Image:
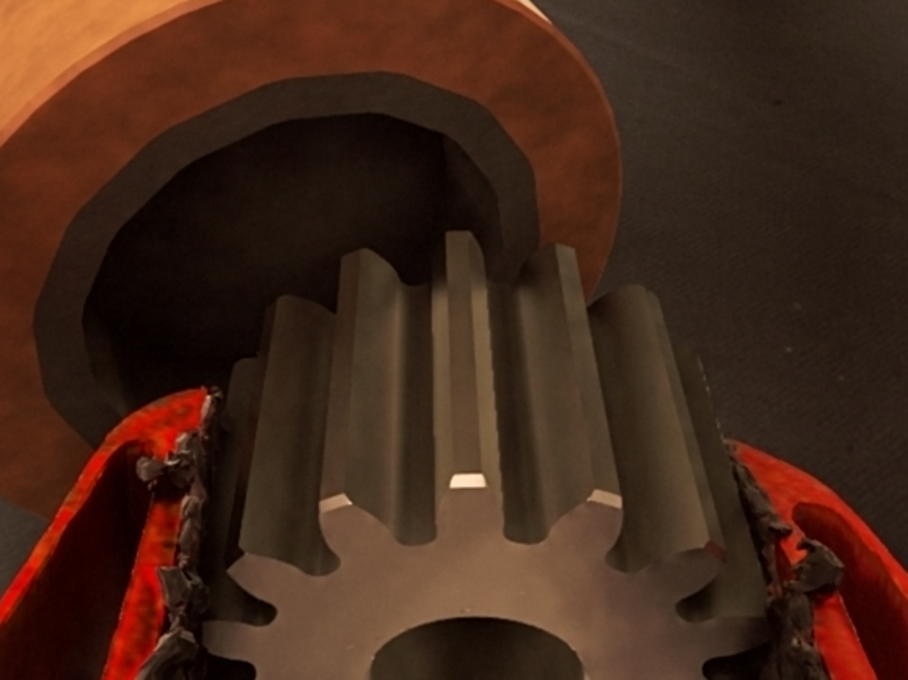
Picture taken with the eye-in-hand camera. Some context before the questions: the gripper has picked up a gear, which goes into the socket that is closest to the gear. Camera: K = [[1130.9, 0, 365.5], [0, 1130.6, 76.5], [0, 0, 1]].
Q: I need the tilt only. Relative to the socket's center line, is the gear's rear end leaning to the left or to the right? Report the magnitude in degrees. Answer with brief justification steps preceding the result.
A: Leading end at [464, 414]
20 mm back along its center line: [473, 618]
If it were straight, that would be at [574, 610]
The difference has a component of 93.4 px to the left
At about 13.31 px/mm, that's 93.4 / 13.31 = 7.0 mm
Its rear end leans asin(7.0 / 20) = 20° that way, so its leading end points to the right
Answer: 20° left

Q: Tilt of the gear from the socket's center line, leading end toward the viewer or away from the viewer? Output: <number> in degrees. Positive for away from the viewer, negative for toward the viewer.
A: +10

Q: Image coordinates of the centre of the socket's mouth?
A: [305, 297]

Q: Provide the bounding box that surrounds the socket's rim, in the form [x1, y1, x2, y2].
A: [83, 113, 503, 454]

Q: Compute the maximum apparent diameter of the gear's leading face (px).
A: 473

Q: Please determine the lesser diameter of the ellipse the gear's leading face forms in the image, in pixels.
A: 337

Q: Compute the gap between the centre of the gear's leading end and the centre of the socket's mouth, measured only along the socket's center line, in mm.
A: 20.2

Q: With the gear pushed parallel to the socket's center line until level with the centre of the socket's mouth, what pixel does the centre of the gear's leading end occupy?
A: [383, 270]
